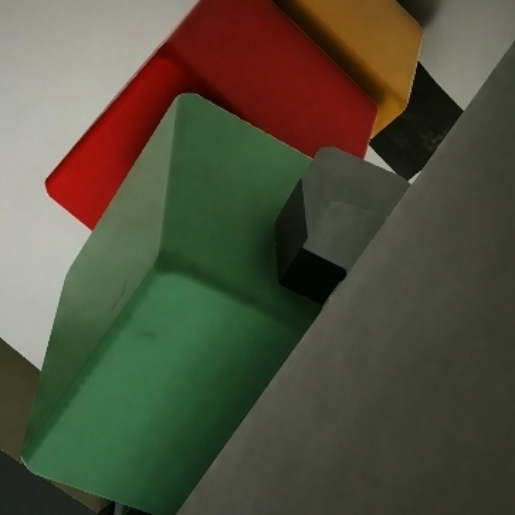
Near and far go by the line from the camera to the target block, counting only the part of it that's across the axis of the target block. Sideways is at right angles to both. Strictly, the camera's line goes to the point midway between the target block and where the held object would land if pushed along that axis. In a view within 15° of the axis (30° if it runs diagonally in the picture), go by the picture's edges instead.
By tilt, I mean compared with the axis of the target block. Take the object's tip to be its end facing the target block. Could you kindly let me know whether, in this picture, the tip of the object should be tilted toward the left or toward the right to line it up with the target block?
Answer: The tip should be tilted toward the right.

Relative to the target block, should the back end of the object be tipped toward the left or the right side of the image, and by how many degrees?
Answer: Toward the left side, 14 degrees

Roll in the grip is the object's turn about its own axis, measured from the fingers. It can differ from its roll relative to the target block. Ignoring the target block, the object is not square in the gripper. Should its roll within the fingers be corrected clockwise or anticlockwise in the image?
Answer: Anticlockwise

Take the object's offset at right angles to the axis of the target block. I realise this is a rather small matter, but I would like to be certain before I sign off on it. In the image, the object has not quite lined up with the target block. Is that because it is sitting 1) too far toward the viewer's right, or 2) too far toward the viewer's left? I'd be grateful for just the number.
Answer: 1

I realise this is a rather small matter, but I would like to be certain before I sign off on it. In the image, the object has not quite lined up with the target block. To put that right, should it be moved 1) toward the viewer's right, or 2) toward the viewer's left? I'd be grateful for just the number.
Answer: 2

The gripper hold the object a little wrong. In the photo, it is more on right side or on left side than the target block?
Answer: Right side

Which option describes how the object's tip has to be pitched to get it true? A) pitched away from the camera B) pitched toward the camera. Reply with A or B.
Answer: B

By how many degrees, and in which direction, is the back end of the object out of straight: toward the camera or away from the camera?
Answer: 7°, toward the camera

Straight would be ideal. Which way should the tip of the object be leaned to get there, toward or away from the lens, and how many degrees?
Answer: Toward the lens, 7°

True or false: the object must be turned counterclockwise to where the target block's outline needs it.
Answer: False

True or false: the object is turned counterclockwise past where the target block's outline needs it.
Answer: True
